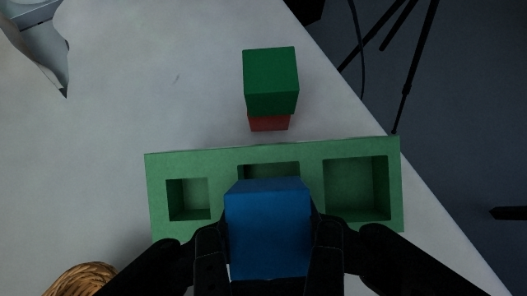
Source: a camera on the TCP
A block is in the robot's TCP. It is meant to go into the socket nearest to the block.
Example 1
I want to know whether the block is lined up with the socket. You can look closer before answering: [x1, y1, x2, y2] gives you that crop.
[190, 110, 360, 280]
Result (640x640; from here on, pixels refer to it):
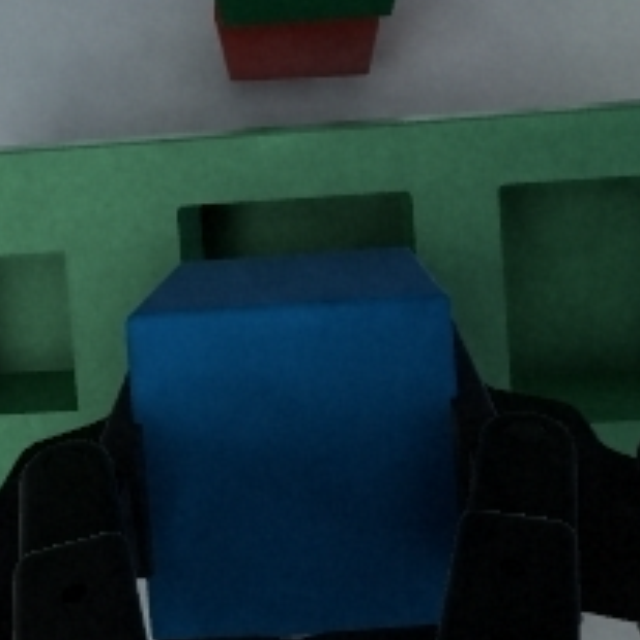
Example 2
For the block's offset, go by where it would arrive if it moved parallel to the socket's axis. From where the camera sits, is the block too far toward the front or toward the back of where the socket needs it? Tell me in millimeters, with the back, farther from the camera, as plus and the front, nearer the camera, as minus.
+11 mm
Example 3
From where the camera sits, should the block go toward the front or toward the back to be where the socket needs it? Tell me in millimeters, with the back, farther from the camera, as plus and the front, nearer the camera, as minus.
-11 mm
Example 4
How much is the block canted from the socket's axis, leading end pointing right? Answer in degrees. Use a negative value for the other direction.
-1
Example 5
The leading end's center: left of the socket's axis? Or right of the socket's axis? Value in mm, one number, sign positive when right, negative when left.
1
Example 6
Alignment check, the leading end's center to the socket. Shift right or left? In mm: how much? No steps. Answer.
Left, 1 mm
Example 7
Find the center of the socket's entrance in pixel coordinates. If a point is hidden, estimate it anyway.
[301, 318]
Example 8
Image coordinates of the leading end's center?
[302, 372]
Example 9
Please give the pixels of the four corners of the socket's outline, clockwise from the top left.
[176, 206], [411, 190], [428, 430], [195, 442]
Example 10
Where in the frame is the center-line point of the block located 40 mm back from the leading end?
[299, 448]
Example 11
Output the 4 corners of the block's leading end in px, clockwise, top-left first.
[176, 261], [410, 244], [428, 484], [196, 498]
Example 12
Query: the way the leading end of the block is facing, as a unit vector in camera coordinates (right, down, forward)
[0.04, -0.02, 1.00]
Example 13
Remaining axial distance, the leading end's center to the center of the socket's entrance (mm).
Can't tell exactly when looking along the axis: about 0 to 18 mm. A look from the side would settle it.
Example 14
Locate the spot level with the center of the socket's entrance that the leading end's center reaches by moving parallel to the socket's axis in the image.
[302, 368]
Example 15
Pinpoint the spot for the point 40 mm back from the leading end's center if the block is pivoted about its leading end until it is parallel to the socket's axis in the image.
[294, 454]
